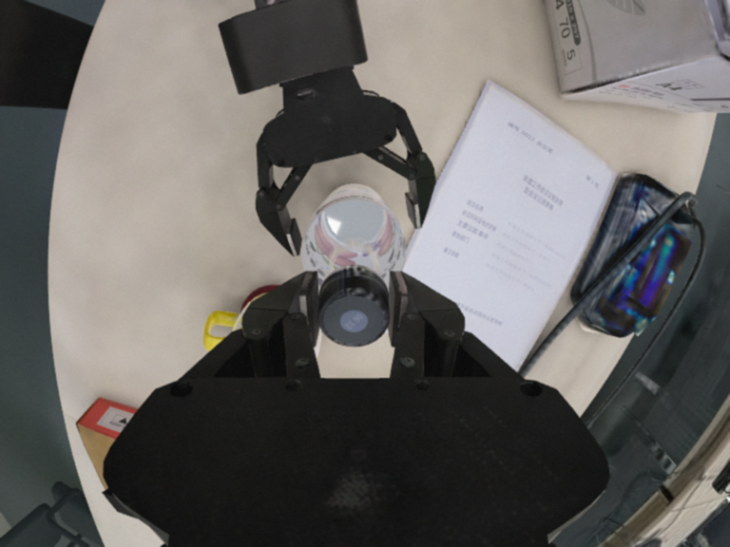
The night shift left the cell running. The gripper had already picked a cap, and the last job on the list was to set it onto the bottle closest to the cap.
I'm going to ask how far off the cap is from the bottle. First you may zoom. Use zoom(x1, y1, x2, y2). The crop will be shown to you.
zoom(300, 230, 420, 350)
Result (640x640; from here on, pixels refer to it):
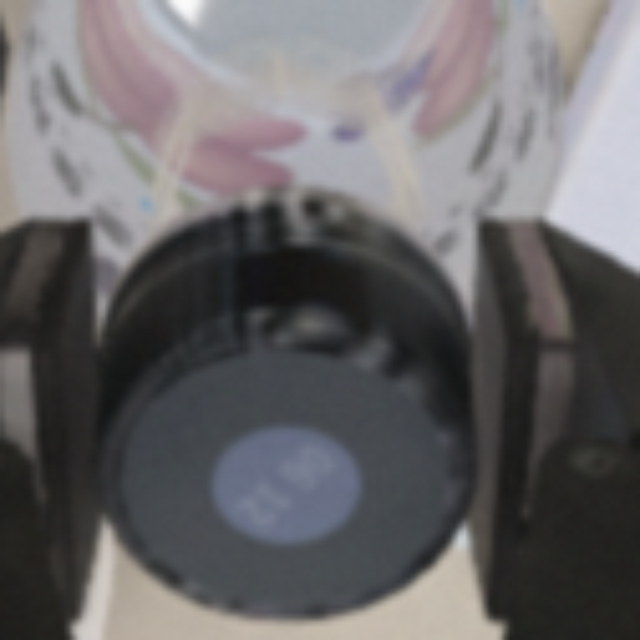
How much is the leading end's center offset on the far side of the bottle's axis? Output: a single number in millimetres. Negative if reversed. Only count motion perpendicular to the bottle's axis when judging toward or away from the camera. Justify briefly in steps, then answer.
Leading end at [285, 344], bottle at [285, 225]
Gap along the axis ≈ 17.5 mm
Pushed straight on, it lands at [284, 276]
Its miss has a component of 51.0 px farther from the camera
Scale that way ≈ 9.91 px/mm
Offset = 51.0 / 9.91 = 5.1 mm
So: +5.1
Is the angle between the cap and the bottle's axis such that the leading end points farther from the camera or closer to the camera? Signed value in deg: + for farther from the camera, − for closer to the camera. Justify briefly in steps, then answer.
If it were straight, the cap would be seen about 22° from end-on
It's seen about 33° from end-on
Its tail end leans 33 - 22 = 11° farther from the camera, so its leading end points closer to the camera
So: -11
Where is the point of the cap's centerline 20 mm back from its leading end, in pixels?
[285, 483]
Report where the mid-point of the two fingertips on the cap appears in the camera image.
[285, 363]
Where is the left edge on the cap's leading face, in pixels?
[100, 345]
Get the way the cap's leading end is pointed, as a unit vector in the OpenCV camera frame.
[-0.03, -0.49, 0.87]
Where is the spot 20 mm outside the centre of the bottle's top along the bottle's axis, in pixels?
[286, 299]
